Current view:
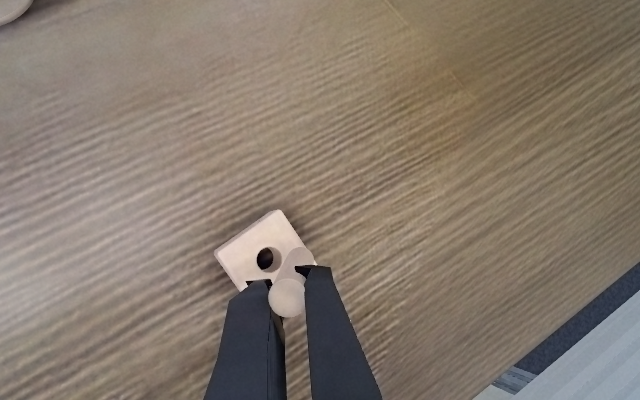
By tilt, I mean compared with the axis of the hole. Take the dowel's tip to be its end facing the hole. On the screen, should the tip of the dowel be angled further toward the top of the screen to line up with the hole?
No
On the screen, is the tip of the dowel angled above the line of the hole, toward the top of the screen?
Yes
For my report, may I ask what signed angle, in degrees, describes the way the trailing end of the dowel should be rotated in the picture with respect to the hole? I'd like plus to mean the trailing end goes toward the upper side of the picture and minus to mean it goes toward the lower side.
+6°
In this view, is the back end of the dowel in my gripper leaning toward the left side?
Yes
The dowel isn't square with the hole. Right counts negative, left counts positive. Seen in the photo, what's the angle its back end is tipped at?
19°
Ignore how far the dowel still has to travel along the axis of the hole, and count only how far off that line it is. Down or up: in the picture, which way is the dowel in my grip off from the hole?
up
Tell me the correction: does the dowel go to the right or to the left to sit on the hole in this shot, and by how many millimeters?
To the left, 3.5 millimeters
